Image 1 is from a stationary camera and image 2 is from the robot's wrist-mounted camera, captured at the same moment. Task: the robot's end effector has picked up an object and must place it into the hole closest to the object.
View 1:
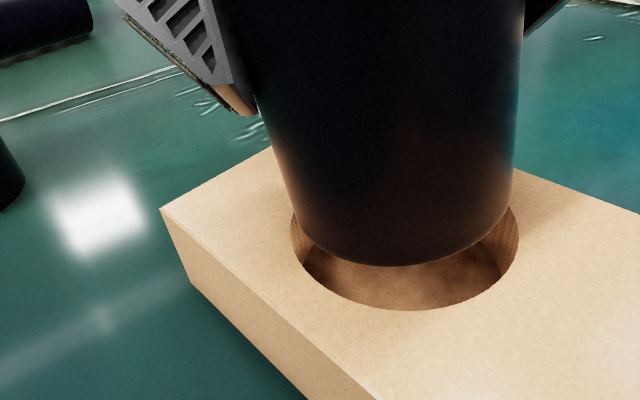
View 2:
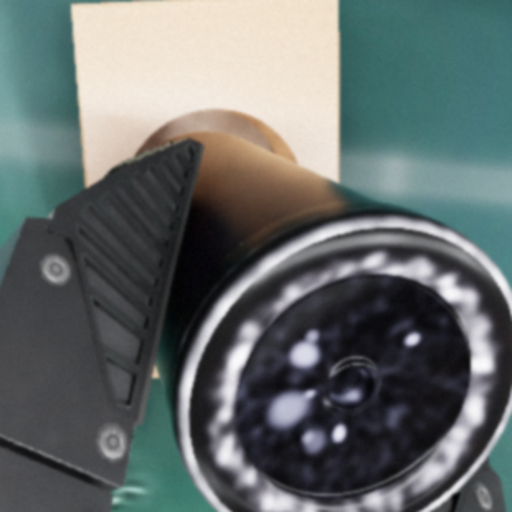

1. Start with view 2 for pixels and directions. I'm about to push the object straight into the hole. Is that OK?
No. Tilt the object's tail end 5° left and 5° up in the image, pivoting on its leading end. Shift the object 5.3 mm right and 5.7 mm up in the image. Then slide it straight in.
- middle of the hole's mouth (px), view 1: (399, 219)
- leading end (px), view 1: (397, 188)
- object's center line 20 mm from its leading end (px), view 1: (388, 129)
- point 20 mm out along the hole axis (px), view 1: (401, 161)
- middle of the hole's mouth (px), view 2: (213, 202)
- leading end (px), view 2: (200, 222)
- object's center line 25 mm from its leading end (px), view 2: (224, 248)
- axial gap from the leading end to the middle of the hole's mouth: 5.1 mm
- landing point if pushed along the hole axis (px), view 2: (198, 219)
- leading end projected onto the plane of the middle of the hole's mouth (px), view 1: (396, 201)
